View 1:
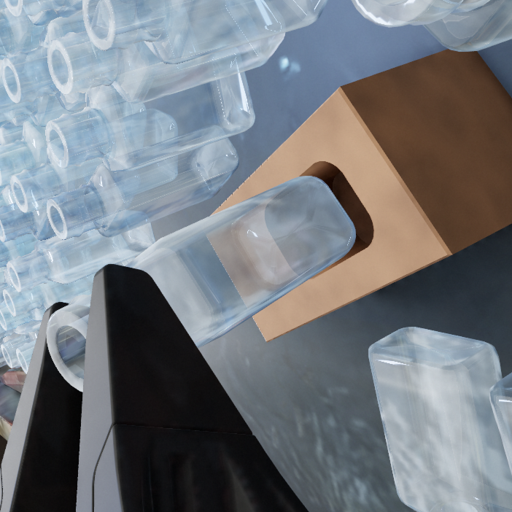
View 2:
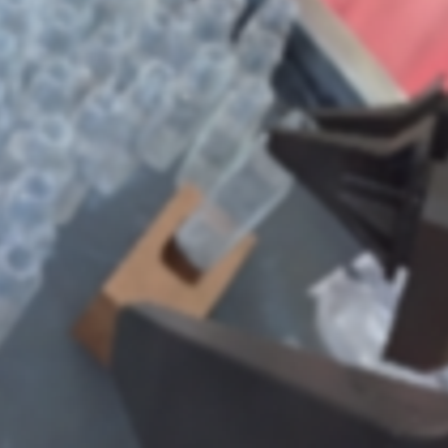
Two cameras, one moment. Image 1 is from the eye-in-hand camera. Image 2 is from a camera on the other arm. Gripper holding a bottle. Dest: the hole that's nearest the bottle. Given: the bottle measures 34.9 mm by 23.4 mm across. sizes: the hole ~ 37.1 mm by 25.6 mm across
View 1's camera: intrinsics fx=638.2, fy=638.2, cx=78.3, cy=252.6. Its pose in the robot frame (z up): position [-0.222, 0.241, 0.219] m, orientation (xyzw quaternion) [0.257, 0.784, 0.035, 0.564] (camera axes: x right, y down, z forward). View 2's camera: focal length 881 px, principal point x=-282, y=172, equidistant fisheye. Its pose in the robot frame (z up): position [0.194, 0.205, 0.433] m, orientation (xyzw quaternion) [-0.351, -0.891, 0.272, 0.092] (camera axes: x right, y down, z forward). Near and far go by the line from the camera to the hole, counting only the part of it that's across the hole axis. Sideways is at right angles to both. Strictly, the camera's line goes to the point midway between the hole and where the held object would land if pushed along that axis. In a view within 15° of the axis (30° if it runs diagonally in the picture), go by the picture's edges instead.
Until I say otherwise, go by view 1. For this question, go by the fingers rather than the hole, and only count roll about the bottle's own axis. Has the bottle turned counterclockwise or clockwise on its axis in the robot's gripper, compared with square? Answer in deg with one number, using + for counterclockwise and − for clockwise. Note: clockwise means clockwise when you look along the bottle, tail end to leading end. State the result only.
1
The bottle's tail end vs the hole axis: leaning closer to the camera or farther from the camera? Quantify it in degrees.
16° closer
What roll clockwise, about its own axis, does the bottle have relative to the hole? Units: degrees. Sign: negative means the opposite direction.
2
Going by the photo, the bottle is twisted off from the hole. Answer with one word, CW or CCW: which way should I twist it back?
CCW
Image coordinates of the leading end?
x=293, y=232
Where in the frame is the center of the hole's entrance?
x=313, y=223
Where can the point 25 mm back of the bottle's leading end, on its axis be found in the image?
x=240, y=261
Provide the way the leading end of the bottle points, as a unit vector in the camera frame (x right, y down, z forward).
[0.73, -0.31, 0.61]
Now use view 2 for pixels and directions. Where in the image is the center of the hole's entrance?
x=193, y=249
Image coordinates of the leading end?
x=198, y=242
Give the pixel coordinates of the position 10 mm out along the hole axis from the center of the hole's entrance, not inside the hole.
x=201, y=239
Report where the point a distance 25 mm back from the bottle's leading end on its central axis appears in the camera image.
x=230, y=210
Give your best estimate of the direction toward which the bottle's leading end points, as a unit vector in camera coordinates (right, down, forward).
[-0.23, 0.63, 0.74]
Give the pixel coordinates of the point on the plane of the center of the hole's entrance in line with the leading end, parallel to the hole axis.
x=192, y=250
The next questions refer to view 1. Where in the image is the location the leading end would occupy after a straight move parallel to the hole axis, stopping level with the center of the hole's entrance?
x=312, y=224
